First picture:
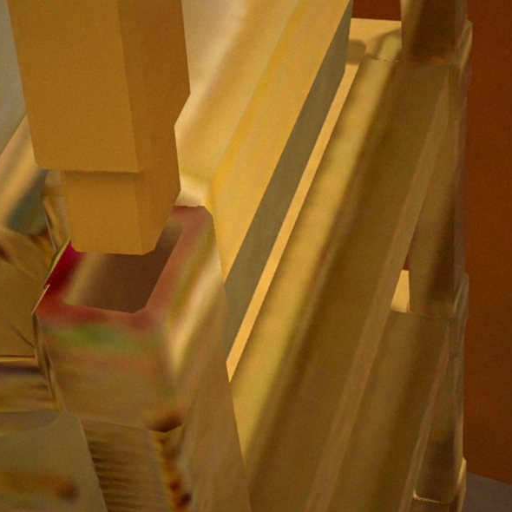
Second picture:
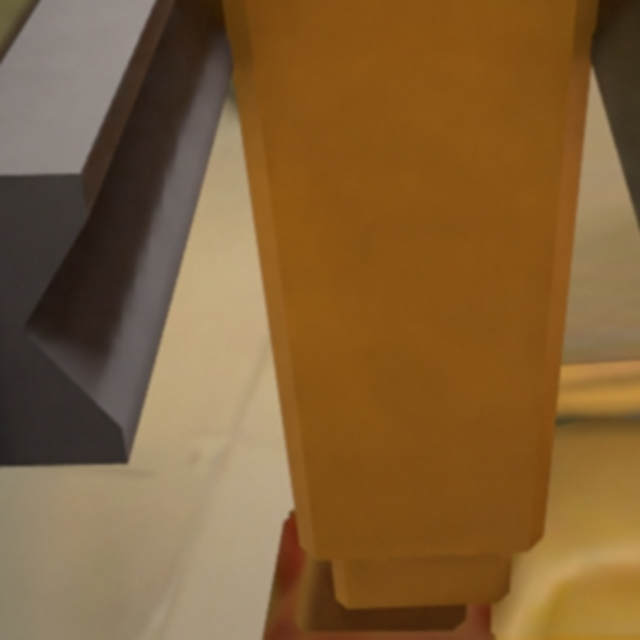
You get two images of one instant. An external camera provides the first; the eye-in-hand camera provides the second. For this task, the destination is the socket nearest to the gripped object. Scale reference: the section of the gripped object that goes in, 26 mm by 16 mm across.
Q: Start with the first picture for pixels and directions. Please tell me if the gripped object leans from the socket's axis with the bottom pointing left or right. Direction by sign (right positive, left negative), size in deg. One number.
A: -4
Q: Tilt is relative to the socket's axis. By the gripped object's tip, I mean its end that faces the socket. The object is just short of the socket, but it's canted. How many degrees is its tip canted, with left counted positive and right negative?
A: +4°
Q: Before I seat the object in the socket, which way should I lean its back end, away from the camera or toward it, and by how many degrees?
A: Toward the camera, by 9 degrees.
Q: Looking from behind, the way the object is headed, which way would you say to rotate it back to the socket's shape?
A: Clockwise.
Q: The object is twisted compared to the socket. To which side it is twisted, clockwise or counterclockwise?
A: Counterclockwise
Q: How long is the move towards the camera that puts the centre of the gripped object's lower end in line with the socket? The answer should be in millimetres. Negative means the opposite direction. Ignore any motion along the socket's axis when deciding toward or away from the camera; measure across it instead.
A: 6.5
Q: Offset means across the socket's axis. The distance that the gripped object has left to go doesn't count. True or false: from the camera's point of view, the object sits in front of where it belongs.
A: False
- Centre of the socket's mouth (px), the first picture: [124, 260]
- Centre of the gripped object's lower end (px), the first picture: [128, 217]
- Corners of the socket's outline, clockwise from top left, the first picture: [108, 210], [188, 219], [141, 315], [56, 303]
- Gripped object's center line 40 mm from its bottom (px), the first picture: [102, 23]
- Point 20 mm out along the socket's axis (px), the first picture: [106, 180]
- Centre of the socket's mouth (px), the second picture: [383, 579]
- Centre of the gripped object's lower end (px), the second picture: [421, 556]
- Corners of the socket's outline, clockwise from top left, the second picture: [307, 531], [472, 527], [466, 632], [290, 633]
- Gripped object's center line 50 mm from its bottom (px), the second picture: [417, 352]
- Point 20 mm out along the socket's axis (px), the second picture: [356, 510]
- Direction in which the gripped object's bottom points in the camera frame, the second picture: [0.00, 0.73, 0.68]
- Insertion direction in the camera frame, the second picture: [0.17, 0.72, 0.67]
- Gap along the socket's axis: 5.0 mm
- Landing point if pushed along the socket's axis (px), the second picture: [427, 573]
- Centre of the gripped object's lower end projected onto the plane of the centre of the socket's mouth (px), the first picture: [132, 236]
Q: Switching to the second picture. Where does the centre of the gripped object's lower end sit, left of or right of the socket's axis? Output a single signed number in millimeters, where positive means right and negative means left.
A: 6.7
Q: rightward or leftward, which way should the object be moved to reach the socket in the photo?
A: leftward
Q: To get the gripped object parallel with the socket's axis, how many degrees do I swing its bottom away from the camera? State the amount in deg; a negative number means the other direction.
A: -4
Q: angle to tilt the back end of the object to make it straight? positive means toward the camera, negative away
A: -4°
